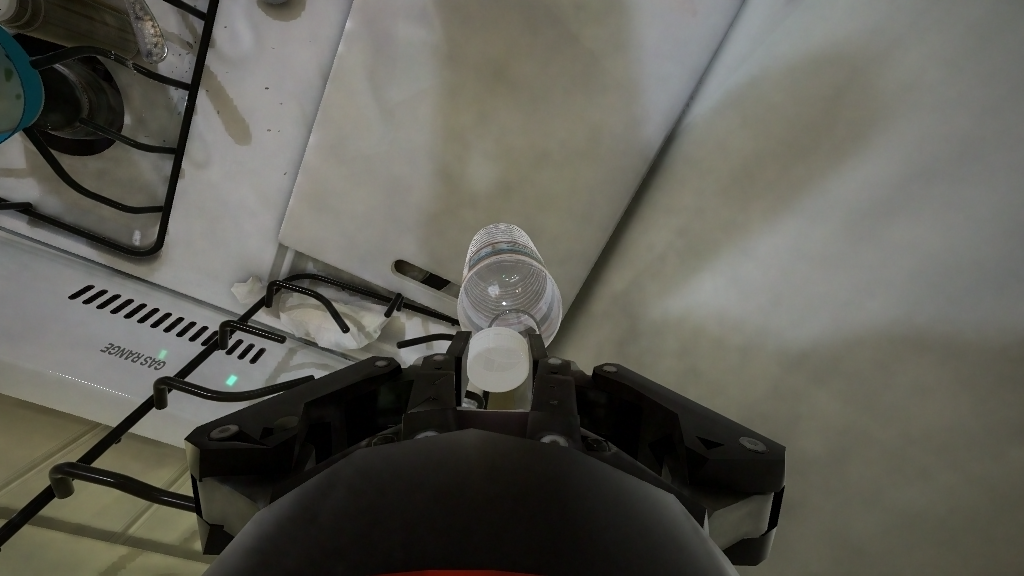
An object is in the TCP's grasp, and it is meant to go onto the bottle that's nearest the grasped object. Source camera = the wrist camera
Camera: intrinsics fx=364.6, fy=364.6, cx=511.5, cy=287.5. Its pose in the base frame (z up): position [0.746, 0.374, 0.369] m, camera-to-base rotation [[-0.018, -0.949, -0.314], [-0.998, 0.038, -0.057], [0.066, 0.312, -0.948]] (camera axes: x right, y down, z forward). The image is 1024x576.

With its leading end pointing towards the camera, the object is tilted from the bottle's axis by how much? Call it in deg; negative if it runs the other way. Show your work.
If it were straight, the object would be seen about 28° from end-on
It's seen about 39° from end-on
Its rear end leans 39 - 28 = 11° away from the camera, so its leading end points towards the camera
=> 11

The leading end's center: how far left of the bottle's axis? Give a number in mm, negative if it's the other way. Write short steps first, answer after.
Leading end at [497, 352], bottle at [514, 335]
Gap along the axis ≈ 16.7 mm
Pushed straight on, it lands at [496, 336]
Its miss has a component of 17.7 px left
Scale that way ≈ 1.97 px/mm
Offset = 17.7 / 1.97 = 9.0 mm
=> 9.0

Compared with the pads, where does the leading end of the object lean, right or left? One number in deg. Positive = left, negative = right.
2

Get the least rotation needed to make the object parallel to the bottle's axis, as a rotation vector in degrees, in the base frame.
[2, 11, 0]

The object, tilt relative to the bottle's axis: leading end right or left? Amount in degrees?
right, 3°

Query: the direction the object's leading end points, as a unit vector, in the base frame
[0.19, -0.03, -0.98]

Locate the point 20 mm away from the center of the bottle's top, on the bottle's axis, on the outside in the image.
[517, 354]

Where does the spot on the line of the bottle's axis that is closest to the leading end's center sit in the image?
[517, 351]

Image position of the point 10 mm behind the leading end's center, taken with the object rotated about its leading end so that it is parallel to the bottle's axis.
[498, 363]

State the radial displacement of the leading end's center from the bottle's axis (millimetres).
9.0 mm
